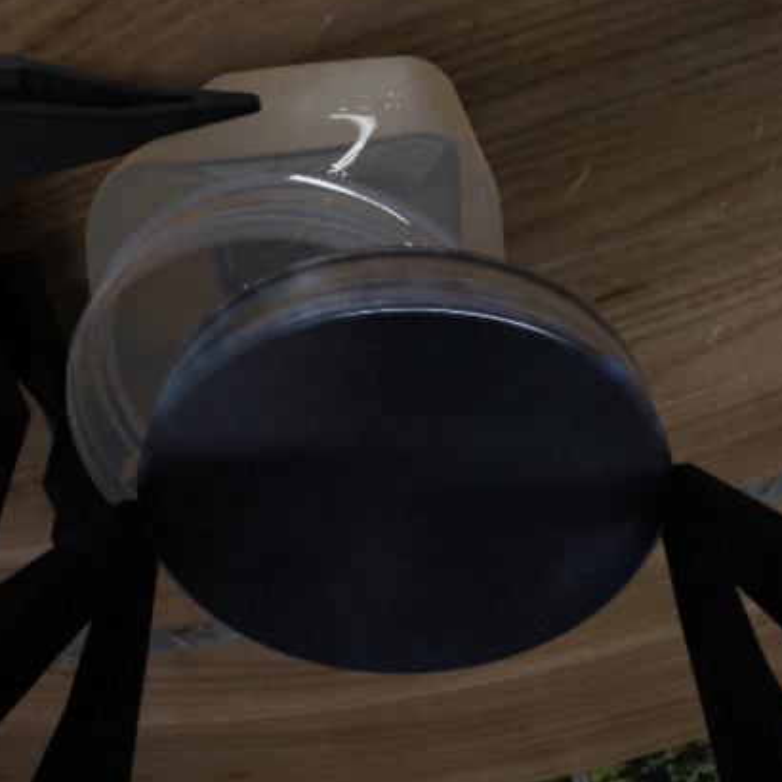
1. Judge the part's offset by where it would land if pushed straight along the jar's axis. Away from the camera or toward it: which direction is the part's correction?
Toward the camera.
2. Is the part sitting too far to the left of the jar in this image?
No
